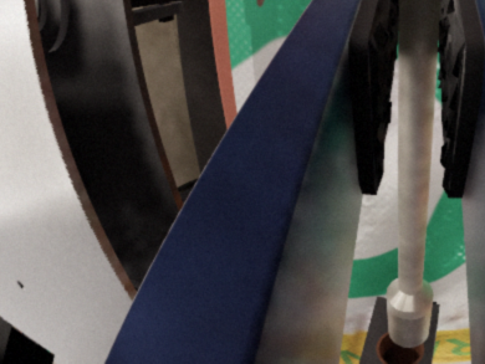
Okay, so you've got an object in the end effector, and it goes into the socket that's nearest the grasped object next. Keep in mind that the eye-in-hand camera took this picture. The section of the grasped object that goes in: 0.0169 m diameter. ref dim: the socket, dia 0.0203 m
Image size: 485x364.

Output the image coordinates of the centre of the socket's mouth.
(400, 348)

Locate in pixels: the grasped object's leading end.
(408, 331)

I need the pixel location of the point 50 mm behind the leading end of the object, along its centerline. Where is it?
(410, 276)

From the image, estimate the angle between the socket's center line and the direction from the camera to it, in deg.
21°

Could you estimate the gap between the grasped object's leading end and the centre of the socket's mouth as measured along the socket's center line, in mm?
30 mm

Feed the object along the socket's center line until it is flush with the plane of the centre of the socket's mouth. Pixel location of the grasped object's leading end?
(409, 354)

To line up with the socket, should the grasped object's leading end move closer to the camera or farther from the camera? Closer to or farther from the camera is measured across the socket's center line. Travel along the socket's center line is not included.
Farther

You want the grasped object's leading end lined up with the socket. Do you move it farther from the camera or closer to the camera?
Farther

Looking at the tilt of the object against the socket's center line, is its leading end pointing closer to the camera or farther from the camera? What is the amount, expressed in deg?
Farther, 1°

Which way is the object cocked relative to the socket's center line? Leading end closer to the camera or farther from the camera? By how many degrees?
Farther, 1°
